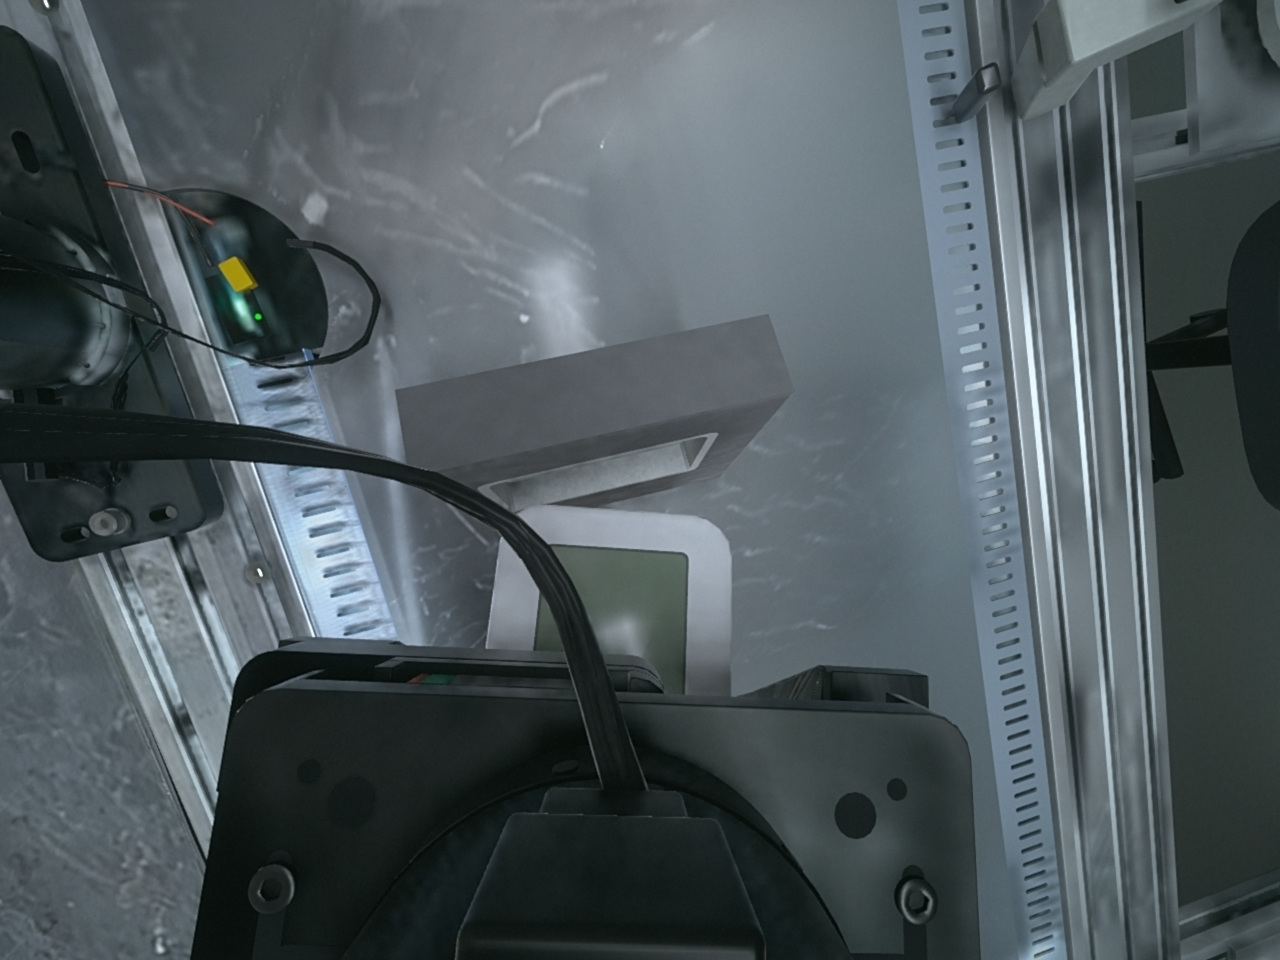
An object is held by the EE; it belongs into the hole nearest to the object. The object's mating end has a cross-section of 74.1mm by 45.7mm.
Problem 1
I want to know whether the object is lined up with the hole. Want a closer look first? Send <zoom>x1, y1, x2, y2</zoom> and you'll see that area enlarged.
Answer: <zoom>380, 320, 810, 750</zoom>
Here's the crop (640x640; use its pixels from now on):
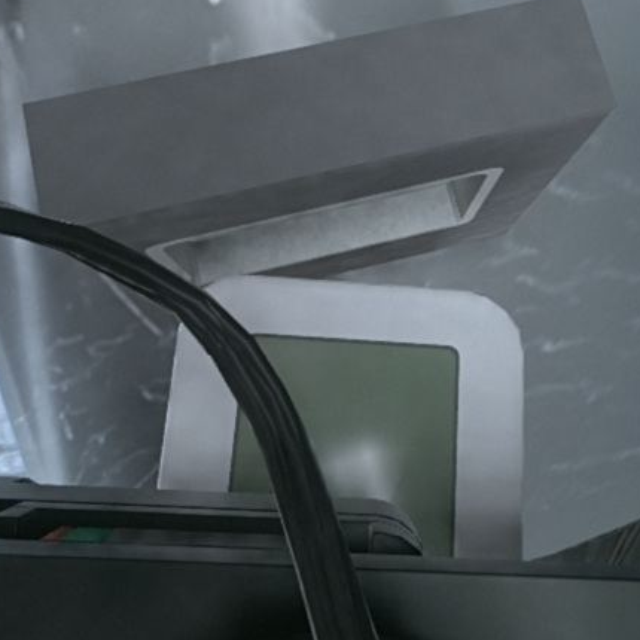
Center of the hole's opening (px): (330, 233)
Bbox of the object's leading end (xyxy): [218, 270, 493, 324]
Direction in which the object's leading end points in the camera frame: [0.05, -0.96, 0.29]
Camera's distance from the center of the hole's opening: 19.2 cm
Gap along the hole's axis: 18.0 mm
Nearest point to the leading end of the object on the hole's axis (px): (347, 302)
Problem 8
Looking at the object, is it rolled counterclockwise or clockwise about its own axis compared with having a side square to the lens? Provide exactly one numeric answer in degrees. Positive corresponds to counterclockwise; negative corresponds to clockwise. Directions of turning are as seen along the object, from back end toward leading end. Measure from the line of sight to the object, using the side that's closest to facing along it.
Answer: -1
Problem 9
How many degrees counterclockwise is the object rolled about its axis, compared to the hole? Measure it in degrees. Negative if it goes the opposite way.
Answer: -1
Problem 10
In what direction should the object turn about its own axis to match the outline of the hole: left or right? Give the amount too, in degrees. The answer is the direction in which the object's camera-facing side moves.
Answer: Left, 1°
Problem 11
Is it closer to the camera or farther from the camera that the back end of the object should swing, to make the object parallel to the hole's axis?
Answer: Farther
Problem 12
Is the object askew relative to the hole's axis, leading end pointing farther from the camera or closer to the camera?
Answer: Farther
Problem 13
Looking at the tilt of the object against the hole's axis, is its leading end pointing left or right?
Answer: Right
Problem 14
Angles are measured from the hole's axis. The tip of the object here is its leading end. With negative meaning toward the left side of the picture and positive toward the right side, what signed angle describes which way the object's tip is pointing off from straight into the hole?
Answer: +17°
